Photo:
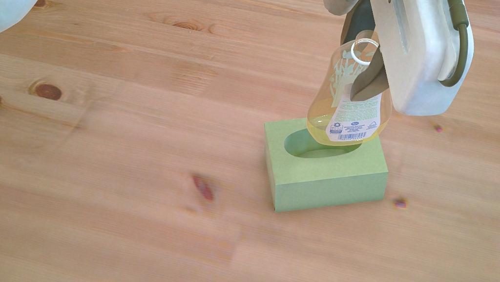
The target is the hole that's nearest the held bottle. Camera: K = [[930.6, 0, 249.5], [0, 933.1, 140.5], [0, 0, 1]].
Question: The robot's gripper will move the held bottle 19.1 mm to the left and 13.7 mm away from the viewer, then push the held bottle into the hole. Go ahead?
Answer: No. Tilt the held bottle's top 4.2 degrees to the left and 8.2 degrees away from the viewer, pivoting on its lower end. Then make that move, and guide it straight in.
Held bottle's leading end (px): (344, 128)
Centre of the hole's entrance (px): (323, 141)
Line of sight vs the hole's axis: 37.2 degrees
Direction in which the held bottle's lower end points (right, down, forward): [-0.04, 0.48, 0.88]
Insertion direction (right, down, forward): [0.01, 0.60, 0.80]
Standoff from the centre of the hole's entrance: 40.4 mm
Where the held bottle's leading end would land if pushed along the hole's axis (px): (342, 154)
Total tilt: 9.2 degrees
